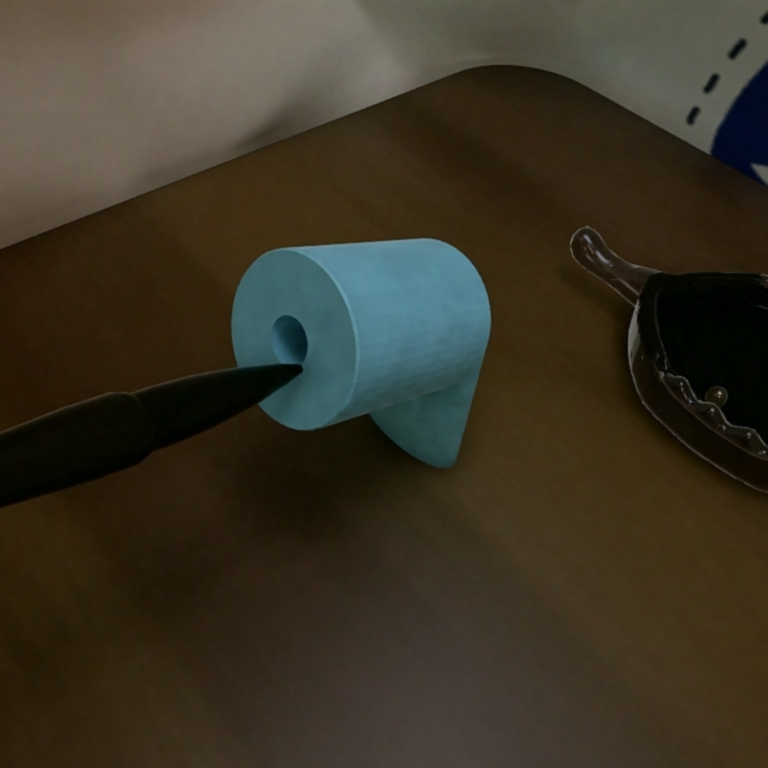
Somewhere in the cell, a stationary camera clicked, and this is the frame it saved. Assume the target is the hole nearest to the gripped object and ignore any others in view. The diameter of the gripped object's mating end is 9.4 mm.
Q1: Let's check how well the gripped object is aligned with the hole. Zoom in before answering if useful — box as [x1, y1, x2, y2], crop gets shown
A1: [170, 230, 410, 470]
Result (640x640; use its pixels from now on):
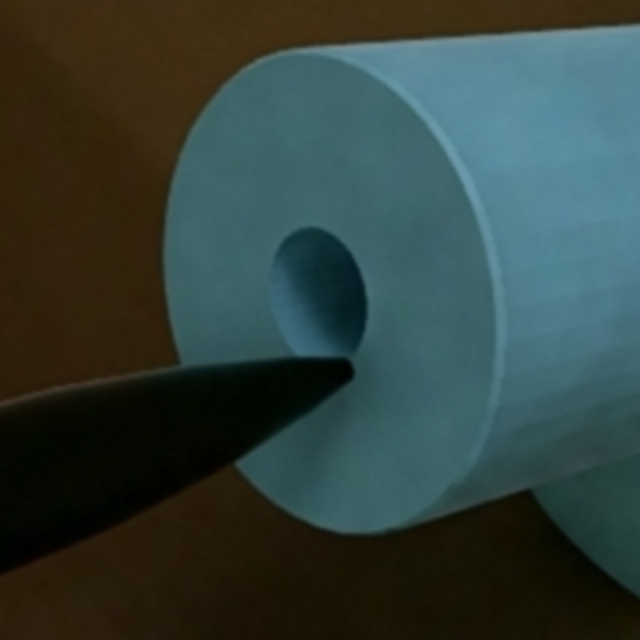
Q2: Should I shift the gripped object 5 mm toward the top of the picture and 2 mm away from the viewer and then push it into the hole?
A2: Not yet. Tilt the gripped object's rear end 4.1 degrees toward the top of the picture and 2.5 degrees away from the viewer, pivoting on its leading end. Then make that move, and push it straight in.
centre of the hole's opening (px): [317, 298]
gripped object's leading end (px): [349, 368]
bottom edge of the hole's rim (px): [332, 367]
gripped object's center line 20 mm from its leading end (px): [139, 440]
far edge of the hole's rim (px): [272, 308]
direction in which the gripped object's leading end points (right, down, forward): [0.60, -0.25, 0.76]
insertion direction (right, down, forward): [0.65, -0.19, 0.74]
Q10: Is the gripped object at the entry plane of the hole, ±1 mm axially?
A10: yes
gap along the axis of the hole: 0 mm
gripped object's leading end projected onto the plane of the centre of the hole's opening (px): [354, 367]
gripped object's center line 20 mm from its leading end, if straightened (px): [125, 420]
